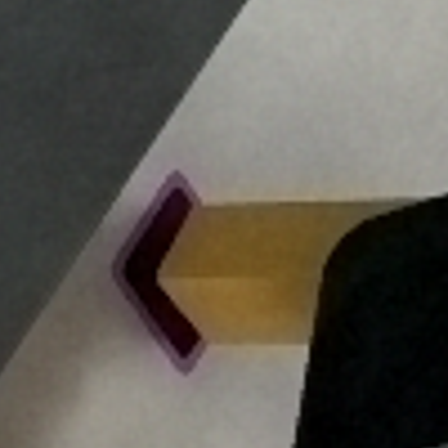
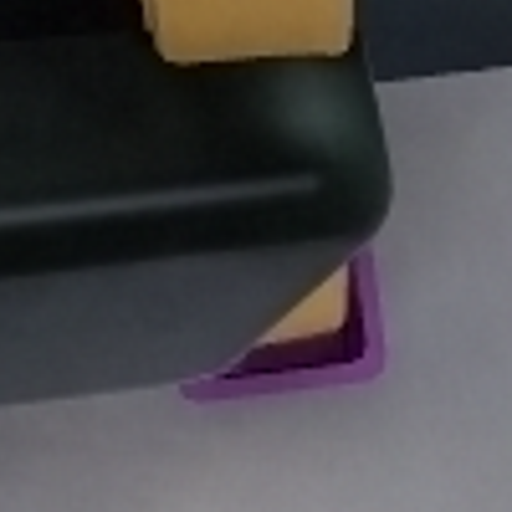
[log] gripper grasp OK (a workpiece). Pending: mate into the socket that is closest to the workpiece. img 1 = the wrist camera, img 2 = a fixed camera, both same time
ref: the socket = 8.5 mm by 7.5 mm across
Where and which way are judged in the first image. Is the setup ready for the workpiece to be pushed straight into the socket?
No. Roll the workpiece 5° clockwise, as seen from its rear end. Then push it straight in.

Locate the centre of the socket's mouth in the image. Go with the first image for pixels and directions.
(180, 271)

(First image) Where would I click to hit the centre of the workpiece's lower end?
(203, 274)

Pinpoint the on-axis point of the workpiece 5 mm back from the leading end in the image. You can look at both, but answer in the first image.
(262, 273)

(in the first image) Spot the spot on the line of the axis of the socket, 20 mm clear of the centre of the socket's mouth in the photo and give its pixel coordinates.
(424, 271)

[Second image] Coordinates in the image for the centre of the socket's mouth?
(268, 273)

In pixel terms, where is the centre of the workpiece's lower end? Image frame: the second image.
(260, 259)

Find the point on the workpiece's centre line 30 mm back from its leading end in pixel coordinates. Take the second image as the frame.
(242, 34)

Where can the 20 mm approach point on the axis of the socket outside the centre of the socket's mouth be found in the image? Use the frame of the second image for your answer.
(252, 139)

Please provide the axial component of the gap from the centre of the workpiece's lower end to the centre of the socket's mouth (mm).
2.2 mm

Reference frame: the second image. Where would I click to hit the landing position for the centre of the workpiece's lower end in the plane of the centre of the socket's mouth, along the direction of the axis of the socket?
(262, 272)

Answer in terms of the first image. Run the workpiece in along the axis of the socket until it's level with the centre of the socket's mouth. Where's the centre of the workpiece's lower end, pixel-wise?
(178, 274)

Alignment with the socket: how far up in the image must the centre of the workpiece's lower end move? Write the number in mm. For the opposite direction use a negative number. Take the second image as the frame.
0.0
